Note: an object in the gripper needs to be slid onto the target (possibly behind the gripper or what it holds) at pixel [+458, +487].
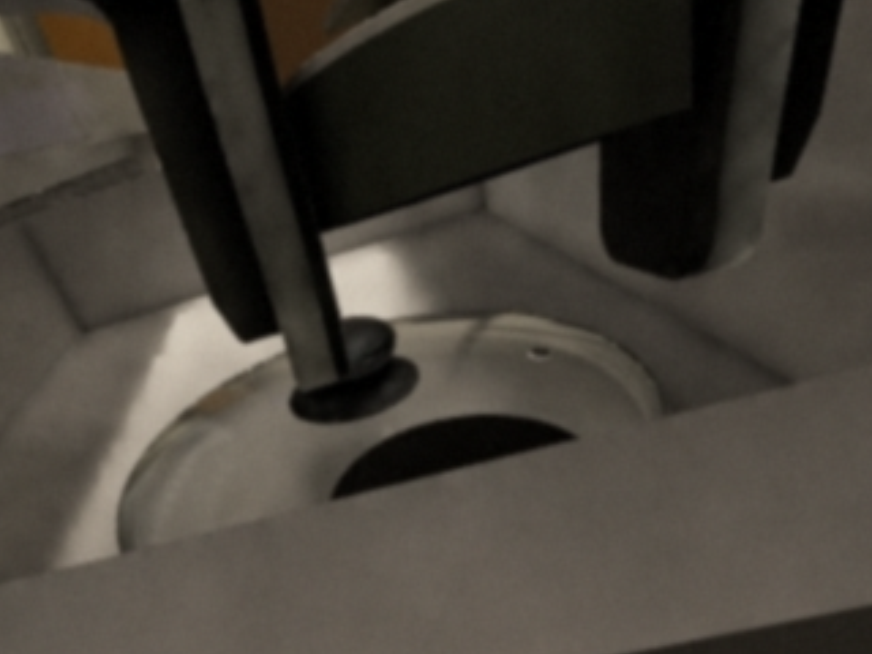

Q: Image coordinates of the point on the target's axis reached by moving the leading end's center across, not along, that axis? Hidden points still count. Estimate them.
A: x=419, y=212
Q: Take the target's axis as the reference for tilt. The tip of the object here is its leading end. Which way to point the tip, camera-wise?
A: Away from the camera.
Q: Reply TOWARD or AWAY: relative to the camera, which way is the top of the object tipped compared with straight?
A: AWAY
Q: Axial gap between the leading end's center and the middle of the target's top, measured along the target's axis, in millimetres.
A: 38 mm
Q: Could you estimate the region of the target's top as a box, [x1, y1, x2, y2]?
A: [326, 414, 613, 593]
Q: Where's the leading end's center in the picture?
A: x=476, y=181
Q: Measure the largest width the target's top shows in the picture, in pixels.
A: 288 px
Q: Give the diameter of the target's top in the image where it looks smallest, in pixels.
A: 177 px
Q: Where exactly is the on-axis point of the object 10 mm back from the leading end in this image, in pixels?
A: x=460, y=76
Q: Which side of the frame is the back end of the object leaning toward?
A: Left
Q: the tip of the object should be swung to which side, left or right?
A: left
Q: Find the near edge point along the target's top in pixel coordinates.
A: x=465, y=593
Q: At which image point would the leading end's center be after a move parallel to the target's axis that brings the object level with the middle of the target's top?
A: x=498, y=451
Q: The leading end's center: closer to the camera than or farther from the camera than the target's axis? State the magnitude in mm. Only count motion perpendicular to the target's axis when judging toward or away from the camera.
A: farther, 8 mm
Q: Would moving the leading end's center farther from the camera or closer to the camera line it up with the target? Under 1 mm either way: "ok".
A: closer
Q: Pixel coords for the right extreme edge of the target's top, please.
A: x=611, y=470
